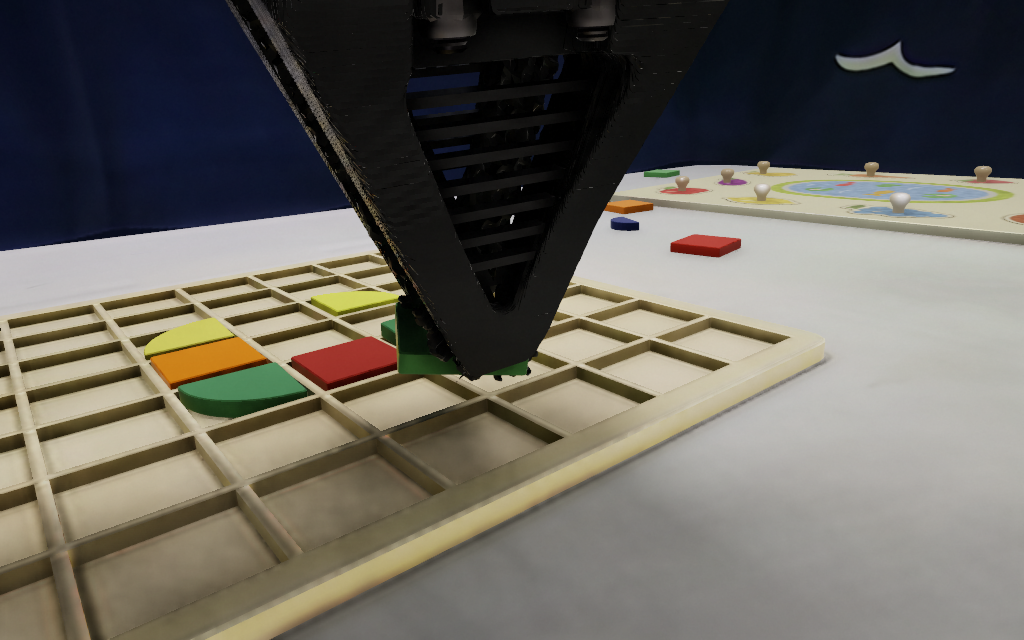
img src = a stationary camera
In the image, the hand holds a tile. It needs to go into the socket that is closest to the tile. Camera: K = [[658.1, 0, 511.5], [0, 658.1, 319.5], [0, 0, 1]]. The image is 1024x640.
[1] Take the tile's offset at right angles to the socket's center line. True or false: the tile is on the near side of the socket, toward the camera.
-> False
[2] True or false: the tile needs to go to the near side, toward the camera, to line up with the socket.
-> True
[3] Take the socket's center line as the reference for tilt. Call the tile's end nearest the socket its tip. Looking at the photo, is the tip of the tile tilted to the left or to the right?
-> To the left.
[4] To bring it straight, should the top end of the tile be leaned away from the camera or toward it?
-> Lean it 6.1 degrees away from the camera.
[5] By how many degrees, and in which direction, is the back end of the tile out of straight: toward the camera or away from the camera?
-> 6.1°, toward the camera
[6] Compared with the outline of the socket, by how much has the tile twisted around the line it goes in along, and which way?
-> Clockwise, 27.8°.
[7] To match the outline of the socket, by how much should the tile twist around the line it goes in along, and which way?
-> Anticlockwise, 27.8°.
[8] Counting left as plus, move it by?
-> -2.4 mm
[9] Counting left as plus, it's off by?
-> 2.4 mm
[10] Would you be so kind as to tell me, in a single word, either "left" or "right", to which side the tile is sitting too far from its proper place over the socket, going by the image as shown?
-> left
